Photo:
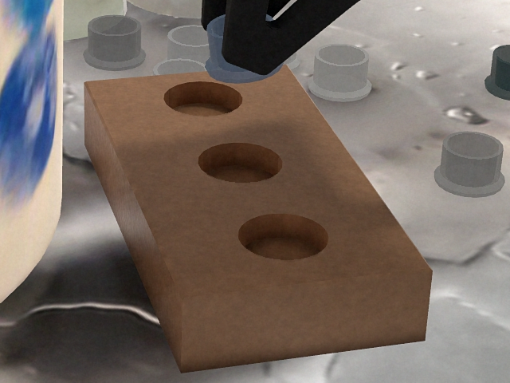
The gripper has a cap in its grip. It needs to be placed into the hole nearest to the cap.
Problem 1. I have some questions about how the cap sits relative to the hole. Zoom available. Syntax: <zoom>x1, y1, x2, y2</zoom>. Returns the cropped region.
<zoom>150, 20, 380, 250</zoom>
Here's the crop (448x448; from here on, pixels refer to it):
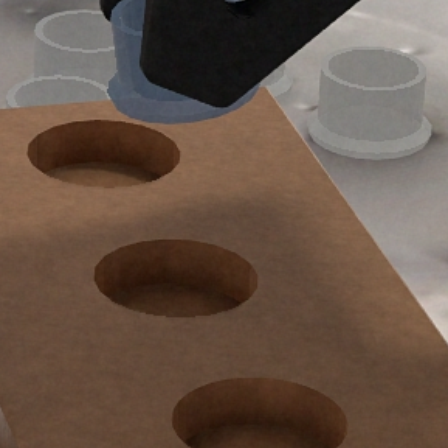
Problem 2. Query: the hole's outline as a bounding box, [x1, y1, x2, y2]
[94, 239, 257, 317]
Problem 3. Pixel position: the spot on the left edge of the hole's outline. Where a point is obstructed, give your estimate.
[93, 273]
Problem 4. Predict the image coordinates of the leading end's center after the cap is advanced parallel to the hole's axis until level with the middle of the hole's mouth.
[177, 272]
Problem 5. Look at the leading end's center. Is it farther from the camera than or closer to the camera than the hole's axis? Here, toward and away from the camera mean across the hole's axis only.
Farther
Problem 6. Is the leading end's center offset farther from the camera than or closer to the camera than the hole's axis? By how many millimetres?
Farther, 2 mm
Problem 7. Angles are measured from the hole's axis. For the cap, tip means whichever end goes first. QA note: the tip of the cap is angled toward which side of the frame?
Right
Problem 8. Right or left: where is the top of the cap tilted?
left
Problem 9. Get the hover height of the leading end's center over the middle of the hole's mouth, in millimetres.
30 mm
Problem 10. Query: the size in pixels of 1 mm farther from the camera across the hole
3.1
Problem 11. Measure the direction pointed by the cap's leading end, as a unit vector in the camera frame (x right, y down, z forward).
[0.10, 0.86, 0.50]
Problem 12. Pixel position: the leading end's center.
[185, 90]
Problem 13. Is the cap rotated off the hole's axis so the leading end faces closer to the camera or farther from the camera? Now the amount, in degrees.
Farther, 1.0°
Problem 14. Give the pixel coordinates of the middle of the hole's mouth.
[175, 277]
